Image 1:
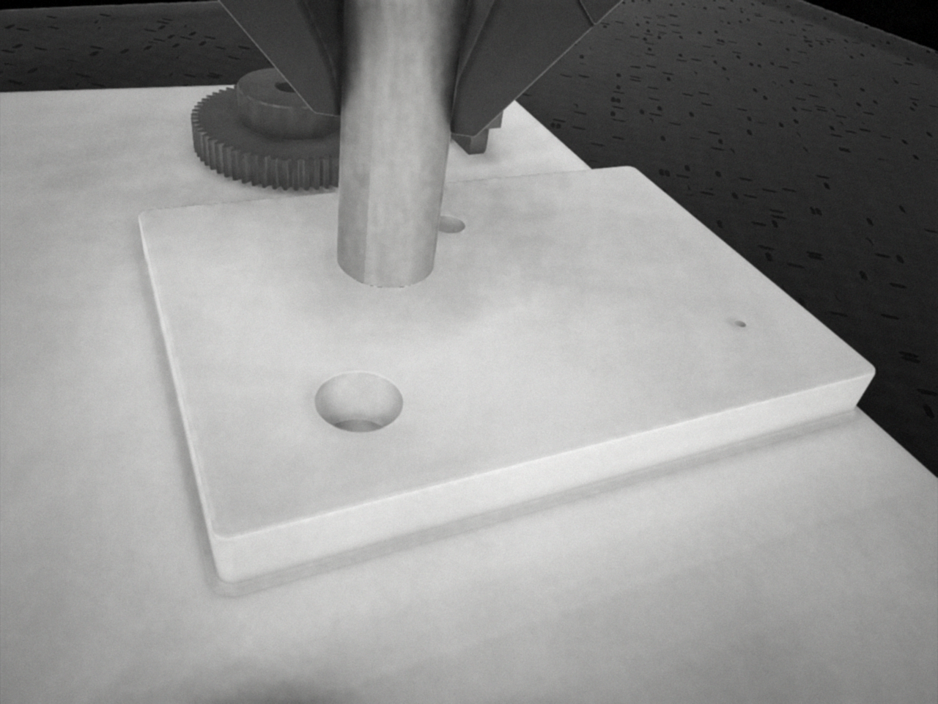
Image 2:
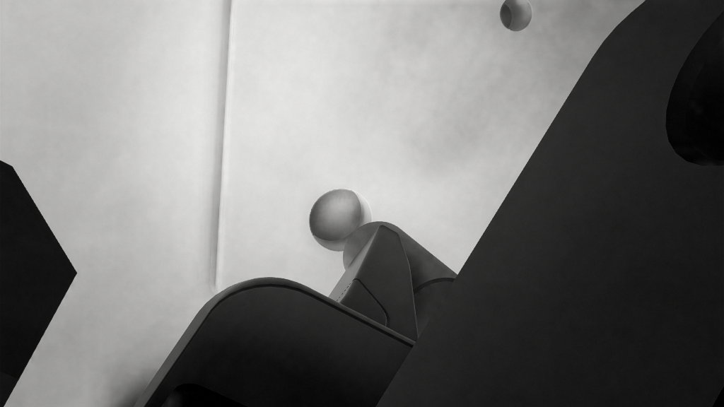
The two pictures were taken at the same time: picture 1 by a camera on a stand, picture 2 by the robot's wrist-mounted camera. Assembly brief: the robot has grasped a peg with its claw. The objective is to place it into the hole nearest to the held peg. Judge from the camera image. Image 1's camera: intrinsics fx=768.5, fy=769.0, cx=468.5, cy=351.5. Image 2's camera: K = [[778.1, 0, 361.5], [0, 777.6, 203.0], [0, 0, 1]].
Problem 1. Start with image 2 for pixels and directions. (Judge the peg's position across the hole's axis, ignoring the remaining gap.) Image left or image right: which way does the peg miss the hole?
Image right

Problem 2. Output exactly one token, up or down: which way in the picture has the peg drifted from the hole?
down

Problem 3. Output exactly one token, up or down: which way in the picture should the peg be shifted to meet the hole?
up

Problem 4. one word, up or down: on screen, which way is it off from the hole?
down
